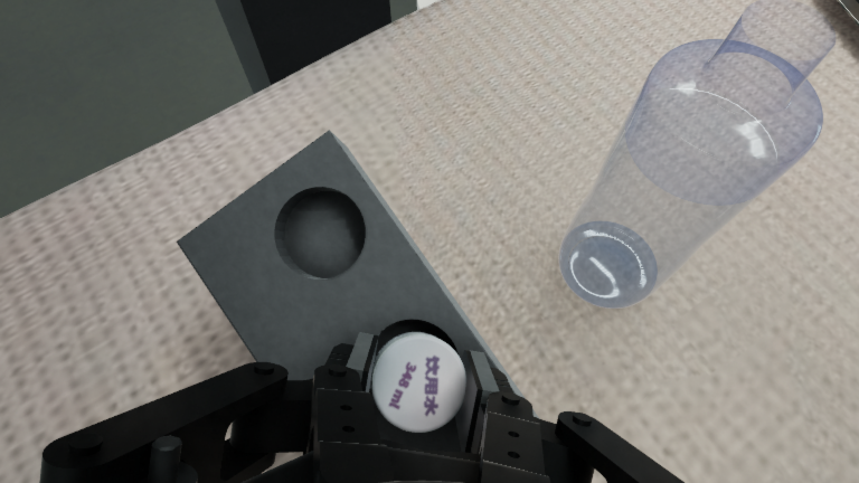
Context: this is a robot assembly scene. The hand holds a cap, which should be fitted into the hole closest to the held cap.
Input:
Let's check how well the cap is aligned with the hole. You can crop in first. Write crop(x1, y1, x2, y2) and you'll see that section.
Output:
crop(330, 290, 510, 470)
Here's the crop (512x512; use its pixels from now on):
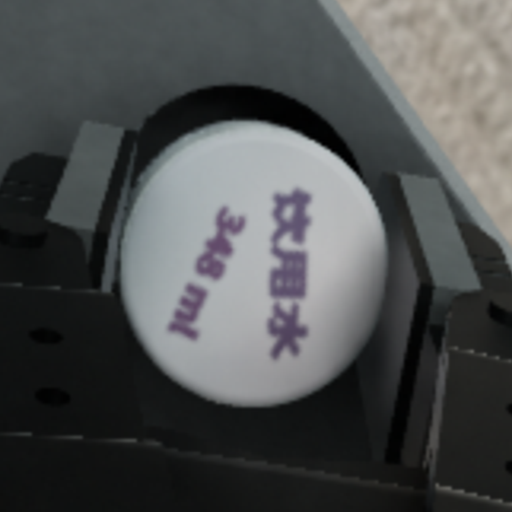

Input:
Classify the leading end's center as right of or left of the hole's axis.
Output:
right

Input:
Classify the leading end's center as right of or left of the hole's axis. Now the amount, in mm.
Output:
right, 1.7 mm

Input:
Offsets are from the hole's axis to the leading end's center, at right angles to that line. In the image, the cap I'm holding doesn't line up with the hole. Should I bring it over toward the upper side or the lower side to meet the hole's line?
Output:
upper

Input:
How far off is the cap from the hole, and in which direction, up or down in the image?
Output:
2.1 mm down

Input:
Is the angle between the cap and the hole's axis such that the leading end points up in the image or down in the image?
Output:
down

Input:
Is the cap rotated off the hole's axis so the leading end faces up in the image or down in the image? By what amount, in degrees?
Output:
down, 8 degrees

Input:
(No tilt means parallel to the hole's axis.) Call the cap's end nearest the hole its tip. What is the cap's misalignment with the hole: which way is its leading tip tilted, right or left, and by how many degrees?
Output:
Left, 8 degrees

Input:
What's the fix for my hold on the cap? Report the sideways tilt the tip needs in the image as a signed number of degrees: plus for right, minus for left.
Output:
8°
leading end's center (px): (243, 249)
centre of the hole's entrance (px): (235, 220)
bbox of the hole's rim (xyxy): [101, 84, 370, 357]
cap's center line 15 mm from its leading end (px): (249, 258)
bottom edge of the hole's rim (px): (235, 358)
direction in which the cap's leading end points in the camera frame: [-0.07, 0.18, 0.98]

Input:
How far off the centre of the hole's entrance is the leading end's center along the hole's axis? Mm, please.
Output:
Hard to tell when looking along the axis: roughly 0 to 17 mm. A look from the side would settle it.
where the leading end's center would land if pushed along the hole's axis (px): (249, 237)
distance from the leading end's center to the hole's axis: 2.7 mm
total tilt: 12 degrees
